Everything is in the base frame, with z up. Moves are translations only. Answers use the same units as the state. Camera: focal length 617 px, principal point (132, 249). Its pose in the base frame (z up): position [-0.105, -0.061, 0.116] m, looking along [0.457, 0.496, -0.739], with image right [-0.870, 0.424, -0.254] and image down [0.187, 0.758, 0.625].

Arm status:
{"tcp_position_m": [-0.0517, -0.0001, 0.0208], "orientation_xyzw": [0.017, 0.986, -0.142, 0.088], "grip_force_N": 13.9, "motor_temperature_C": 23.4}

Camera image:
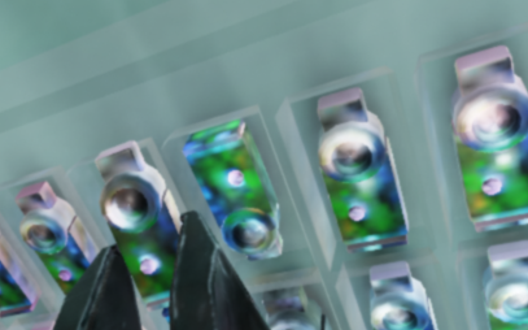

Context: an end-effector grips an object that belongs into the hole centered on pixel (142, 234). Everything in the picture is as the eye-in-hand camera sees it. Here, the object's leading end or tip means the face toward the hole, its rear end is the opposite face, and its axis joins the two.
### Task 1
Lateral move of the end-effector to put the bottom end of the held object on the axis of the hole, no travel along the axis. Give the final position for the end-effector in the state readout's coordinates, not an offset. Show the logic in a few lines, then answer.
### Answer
Now at [-0.0517, -0.0001, 0.0208]
Move by [0.0084, 0.0089, 0.0000]
x: -0.0517 + 0.0084 = -0.0433
y: -0.0001 + 0.0089 = 0.0088
z: 0.0208 + 0.0000 = 0.0208
Final answer: [-0.0433, 0.0088, 0.0208]
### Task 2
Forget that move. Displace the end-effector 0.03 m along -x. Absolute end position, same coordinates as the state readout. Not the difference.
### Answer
[-0.0817, -0.0001, 0.0208]
